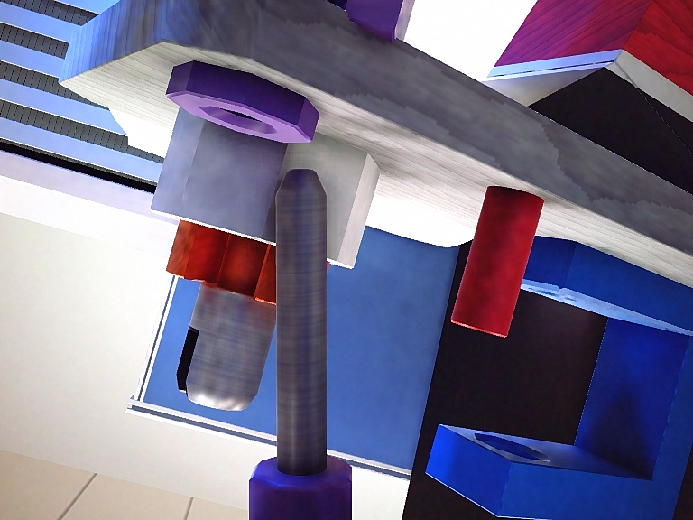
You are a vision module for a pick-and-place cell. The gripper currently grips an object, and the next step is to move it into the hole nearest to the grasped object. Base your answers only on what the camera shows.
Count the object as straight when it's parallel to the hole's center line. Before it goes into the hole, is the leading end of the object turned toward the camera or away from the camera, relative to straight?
toward

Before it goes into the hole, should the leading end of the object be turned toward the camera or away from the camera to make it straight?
away

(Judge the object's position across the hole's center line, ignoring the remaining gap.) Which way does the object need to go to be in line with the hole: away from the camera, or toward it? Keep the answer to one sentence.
It needs to go toward the camera.

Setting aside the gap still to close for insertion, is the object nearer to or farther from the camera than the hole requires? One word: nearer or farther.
farther

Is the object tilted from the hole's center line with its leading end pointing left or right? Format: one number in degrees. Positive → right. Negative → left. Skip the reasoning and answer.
-16

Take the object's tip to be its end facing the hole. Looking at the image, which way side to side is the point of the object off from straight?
Left

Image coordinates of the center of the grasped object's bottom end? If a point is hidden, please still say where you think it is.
(301, 169)

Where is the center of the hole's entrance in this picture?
(239, 120)

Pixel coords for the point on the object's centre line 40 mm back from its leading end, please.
(301, 457)

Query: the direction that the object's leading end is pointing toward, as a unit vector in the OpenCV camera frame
[0.00, -1.00, -0.06]

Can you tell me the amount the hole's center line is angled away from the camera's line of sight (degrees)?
80°

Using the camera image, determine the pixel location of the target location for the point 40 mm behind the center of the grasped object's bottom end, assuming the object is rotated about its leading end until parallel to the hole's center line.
(220, 453)

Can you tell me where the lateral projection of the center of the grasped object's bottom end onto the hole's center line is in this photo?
(232, 144)

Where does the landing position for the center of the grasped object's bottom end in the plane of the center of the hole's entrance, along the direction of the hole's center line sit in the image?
(307, 146)
